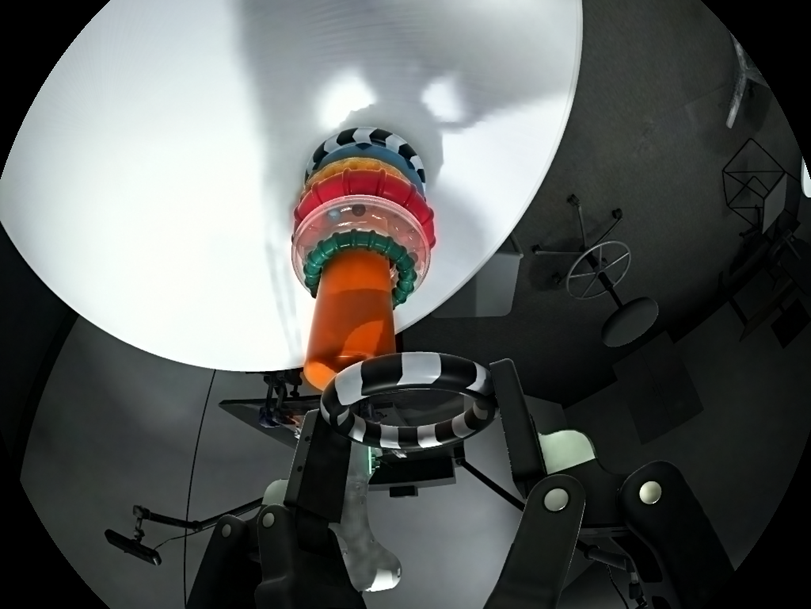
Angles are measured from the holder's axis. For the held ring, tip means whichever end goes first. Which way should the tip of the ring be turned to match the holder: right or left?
Left
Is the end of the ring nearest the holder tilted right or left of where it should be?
right
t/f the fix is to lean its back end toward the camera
false
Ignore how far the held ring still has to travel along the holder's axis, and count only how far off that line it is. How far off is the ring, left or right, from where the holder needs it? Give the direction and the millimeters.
22.6 mm right
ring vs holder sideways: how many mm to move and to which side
22.6 mm, left
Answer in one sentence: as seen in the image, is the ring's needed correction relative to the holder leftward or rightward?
Its needed correction is leftward.
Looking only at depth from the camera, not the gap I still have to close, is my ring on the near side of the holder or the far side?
It's on the near side.
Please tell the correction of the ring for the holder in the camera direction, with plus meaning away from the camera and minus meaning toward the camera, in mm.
+18.6 mm
